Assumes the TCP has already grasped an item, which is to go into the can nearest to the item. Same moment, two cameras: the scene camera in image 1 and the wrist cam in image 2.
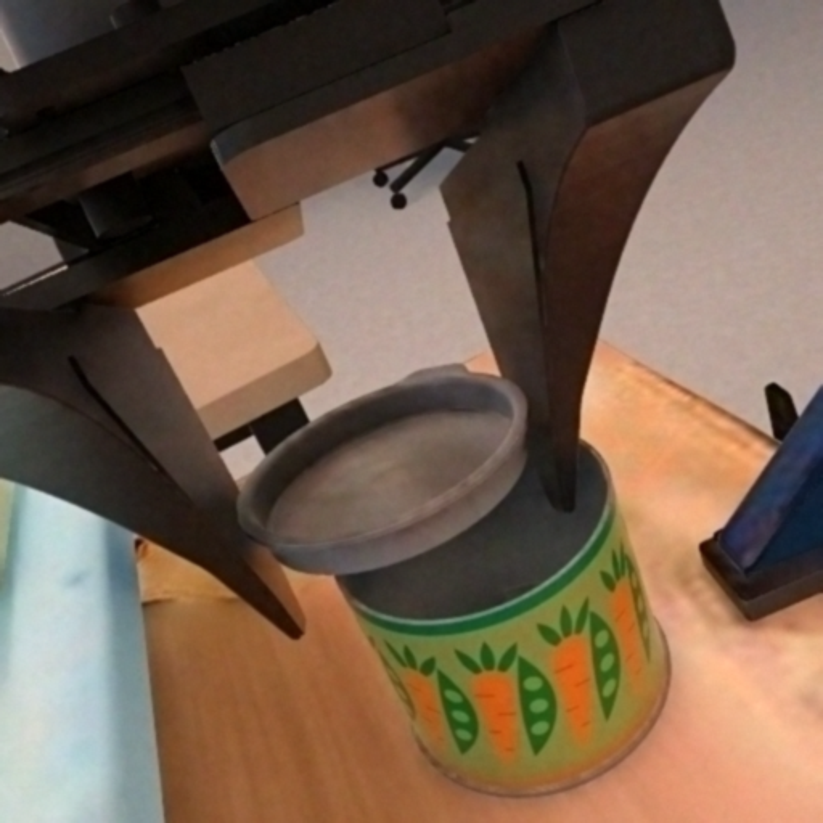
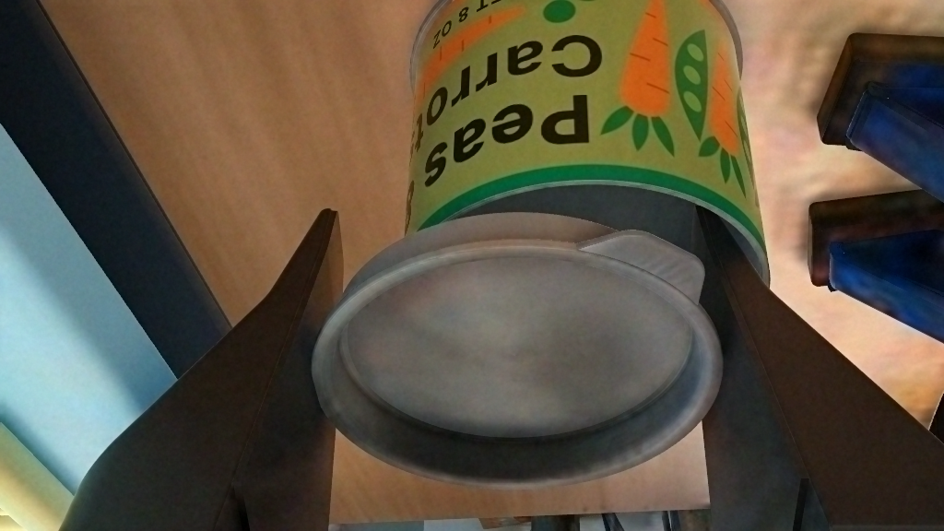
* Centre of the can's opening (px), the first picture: (466, 512)
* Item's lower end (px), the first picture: (395, 485)
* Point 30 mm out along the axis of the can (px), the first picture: (419, 400)
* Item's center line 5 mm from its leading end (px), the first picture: (386, 466)
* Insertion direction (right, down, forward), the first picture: [0.34, 0.80, 0.49]
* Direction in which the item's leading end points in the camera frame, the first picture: [0.35, 0.85, 0.39]
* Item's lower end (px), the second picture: (515, 336)
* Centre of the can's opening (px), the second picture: (582, 297)
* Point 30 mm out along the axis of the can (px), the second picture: (588, 455)
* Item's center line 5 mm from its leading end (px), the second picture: (515, 361)
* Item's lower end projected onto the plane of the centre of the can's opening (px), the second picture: (515, 282)
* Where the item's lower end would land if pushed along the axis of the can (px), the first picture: (412, 523)
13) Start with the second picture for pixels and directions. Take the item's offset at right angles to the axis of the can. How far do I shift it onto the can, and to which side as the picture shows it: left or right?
12 mm to the right
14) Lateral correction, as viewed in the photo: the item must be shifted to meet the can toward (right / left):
Right
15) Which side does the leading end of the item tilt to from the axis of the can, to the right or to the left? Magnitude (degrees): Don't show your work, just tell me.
1.3° left
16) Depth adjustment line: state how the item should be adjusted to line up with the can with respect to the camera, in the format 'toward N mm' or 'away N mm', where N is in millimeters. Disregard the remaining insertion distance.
away 5 mm
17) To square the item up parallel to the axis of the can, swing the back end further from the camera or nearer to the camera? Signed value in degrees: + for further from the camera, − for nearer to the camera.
6.0
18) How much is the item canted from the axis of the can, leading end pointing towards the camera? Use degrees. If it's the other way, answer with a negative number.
-6.0
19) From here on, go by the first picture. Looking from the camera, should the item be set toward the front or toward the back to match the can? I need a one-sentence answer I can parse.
It should be set toward the front.
